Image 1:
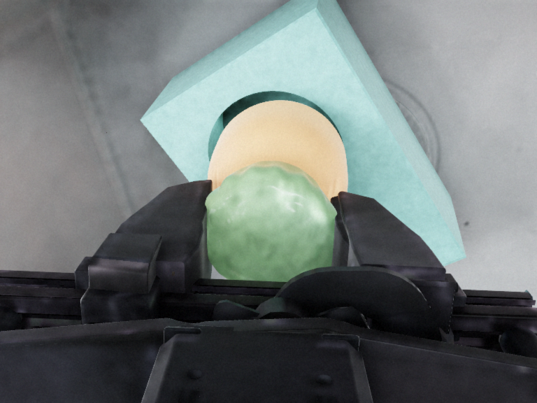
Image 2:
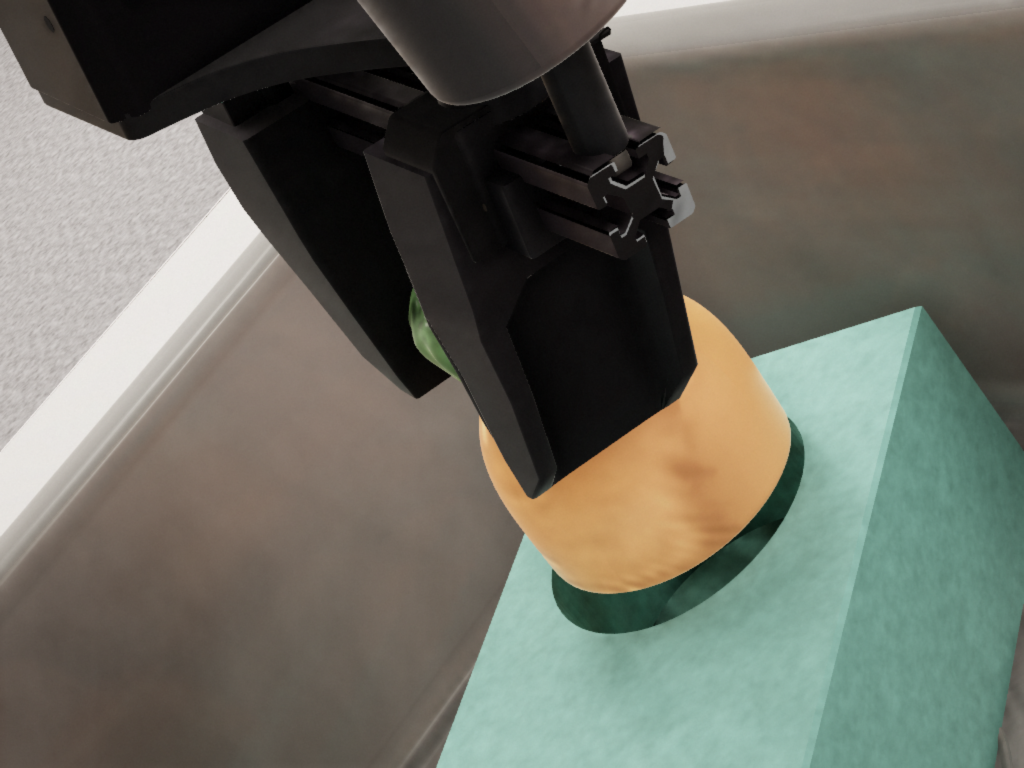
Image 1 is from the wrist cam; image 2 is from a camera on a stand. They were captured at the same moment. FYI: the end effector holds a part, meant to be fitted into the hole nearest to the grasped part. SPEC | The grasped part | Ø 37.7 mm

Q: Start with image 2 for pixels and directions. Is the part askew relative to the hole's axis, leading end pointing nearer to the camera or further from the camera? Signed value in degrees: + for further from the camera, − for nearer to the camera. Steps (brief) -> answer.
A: If it were straight, the part would be seen about 58° from end-on
It's seen about 57° from end-on
Its rear end leans 58 - 57 = 1° nearer to the camera, so its leading end points further from the camera
So: 1
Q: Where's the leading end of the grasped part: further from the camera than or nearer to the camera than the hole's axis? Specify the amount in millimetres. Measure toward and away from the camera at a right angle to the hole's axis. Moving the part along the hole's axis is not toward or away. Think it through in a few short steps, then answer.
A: Image 2: leading end at (667, 491), hole at (674, 516)
Image 1: leading end at (280, 162), hole at (276, 157)
Let g be the gap along the axis, d the offset away from image 2's camera, and s the offset to the right in image 2
s ≈ 1.3 mm
In image 2 it looks 3.2 mm out along the axis: 0.85 g + 0.53 d = 3.2
In image 1 it looks 1.7 mm across the axis (right is positive): -1.0 d + 0.07 s = 1.7
Solving: g = 4.8 mm, d = -1.6 mm
So: Nearer, 1.6 mm
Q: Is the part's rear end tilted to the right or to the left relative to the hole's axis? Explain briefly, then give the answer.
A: Leading end at (667, 491)
10 mm back along its center line: (630, 438)
If it were straight, that would be at (626, 440)
The difference has a component of 4.7 px to the right
At about 7.65 px/mm, that's 4.7 / 7.65 = 0.6 mm
Its rear end leans asin(0.6 / 10) = 3° that way, so its leading end points to the left
So: Right
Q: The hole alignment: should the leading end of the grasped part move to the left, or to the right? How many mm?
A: Left, 1.3 mm
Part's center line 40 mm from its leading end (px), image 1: (268, 238)
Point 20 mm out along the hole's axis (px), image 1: (267, 192)
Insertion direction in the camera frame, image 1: [0.13, -0.53, 0.84]
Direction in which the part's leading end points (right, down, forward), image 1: [0.09, -0.48, 0.87]
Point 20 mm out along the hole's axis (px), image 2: (592, 415)
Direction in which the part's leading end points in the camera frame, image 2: [0.51, 0.71, 0.48]
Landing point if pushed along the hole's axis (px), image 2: (686, 515)
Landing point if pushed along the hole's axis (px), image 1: (282, 154)
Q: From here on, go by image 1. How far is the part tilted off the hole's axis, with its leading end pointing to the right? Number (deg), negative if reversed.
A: -2
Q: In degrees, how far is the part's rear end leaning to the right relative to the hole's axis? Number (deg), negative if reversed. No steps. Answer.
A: 2
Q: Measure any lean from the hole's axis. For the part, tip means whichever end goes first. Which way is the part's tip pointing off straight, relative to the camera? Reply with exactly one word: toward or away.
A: away
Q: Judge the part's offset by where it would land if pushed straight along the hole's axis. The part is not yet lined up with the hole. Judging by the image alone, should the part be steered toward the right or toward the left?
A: Toward the left
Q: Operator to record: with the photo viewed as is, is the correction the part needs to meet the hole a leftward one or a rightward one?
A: Leftward
